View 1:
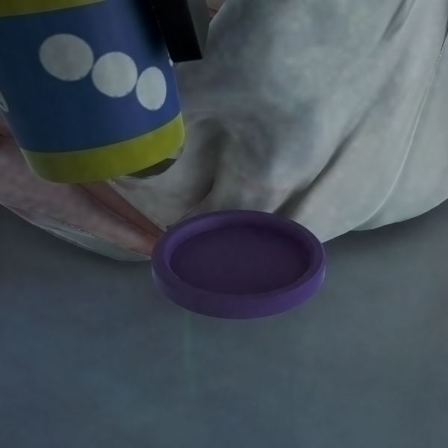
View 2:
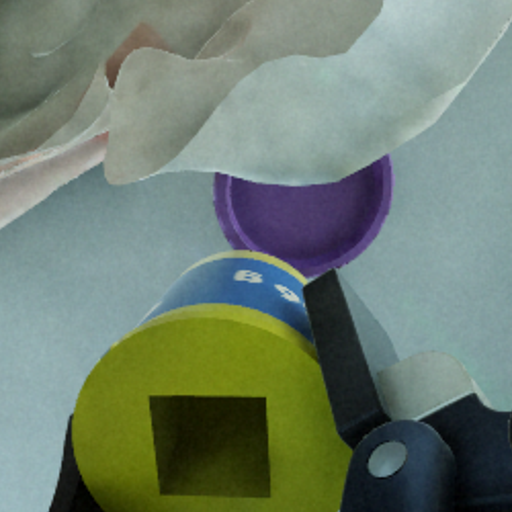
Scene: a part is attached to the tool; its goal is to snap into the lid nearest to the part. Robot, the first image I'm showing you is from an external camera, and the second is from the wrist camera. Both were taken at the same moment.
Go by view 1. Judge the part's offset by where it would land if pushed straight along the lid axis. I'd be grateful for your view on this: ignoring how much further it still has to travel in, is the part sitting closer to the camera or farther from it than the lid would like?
closer

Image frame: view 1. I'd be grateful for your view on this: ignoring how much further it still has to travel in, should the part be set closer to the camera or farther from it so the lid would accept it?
farther

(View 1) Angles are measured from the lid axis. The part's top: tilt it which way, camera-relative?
Toward the camera.

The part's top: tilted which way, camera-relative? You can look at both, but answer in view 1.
Away from the camera.

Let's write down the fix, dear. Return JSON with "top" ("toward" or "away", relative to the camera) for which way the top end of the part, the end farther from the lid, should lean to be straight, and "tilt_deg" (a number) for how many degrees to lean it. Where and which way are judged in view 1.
{"top": "toward", "tilt_deg": 6}

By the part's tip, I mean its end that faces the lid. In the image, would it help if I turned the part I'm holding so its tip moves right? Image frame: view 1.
No

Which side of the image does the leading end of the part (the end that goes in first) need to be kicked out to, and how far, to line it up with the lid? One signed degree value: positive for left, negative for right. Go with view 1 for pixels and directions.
12°

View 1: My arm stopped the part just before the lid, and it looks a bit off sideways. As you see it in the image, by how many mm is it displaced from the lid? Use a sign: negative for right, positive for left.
+33.1 mm
